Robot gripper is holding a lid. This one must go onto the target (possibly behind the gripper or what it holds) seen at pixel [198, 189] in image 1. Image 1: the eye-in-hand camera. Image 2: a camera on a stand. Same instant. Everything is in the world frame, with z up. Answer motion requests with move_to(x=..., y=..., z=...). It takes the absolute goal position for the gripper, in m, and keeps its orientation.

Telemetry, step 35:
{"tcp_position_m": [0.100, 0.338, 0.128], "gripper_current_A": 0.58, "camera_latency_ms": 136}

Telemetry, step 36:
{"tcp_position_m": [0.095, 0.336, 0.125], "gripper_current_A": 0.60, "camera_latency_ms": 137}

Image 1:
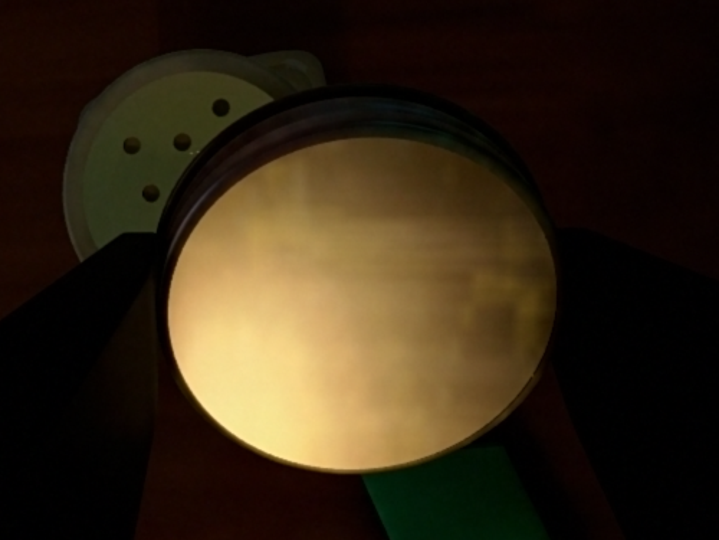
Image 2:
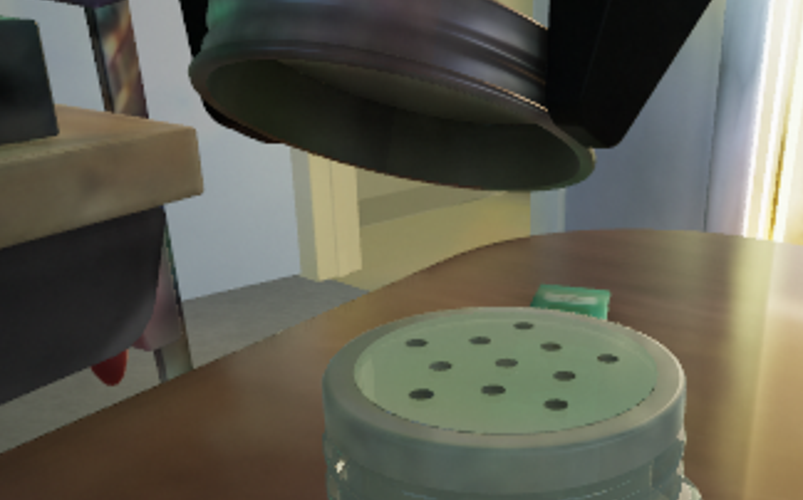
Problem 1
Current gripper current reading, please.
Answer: 0.60 A
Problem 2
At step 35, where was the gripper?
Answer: [0.100, 0.338, 0.128]
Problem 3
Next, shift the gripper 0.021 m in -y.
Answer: move_to(x=0.095, y=0.315, z=0.125)
